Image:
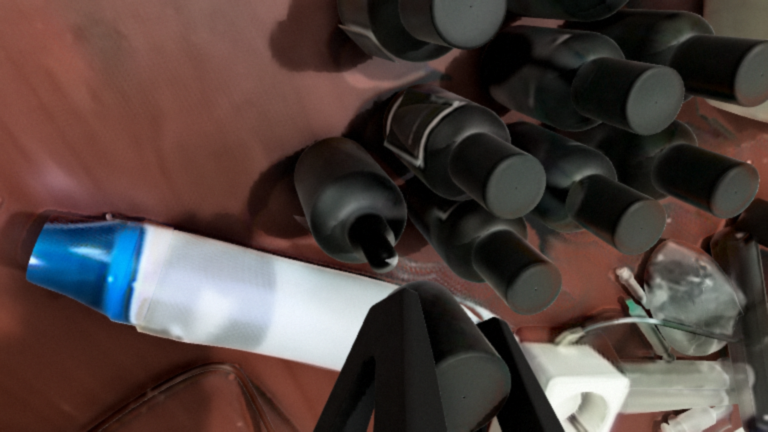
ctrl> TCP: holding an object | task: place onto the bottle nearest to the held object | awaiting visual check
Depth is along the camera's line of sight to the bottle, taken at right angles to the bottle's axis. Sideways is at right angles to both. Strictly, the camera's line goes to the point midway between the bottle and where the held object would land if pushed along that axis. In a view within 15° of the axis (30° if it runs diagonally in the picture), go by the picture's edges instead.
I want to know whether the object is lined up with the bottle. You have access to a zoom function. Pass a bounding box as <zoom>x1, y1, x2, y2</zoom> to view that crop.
<zoom>300, 212, 520, 432</zoom>
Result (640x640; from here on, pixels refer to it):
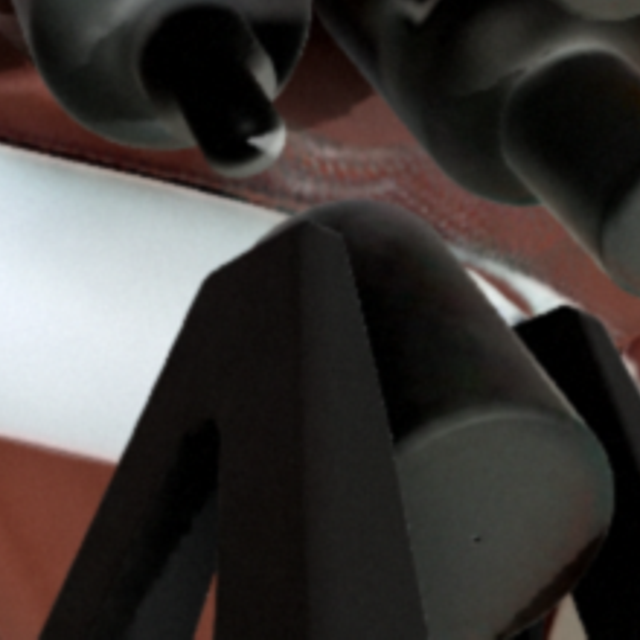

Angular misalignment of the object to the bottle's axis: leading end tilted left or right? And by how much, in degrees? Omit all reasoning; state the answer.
1° left

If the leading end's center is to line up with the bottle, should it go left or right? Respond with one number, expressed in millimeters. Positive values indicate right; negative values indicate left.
+0.4

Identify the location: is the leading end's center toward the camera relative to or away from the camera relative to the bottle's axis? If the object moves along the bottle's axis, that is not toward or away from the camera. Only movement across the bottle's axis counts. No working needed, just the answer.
Toward

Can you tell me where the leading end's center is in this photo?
[335, 305]

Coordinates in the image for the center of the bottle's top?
[243, 139]

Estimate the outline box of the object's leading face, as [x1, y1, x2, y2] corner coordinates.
[214, 195, 451, 409]

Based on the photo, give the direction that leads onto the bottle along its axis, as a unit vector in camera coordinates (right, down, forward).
[-0.27, -0.38, 0.88]

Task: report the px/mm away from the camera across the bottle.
8.2

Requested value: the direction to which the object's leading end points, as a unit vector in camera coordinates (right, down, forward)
[-0.28, -0.37, 0.88]

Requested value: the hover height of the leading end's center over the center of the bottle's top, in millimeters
33.3

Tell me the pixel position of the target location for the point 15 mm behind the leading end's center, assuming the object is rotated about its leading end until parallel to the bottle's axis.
[401, 418]

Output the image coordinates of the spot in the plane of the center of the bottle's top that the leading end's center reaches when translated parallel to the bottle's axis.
[230, 124]
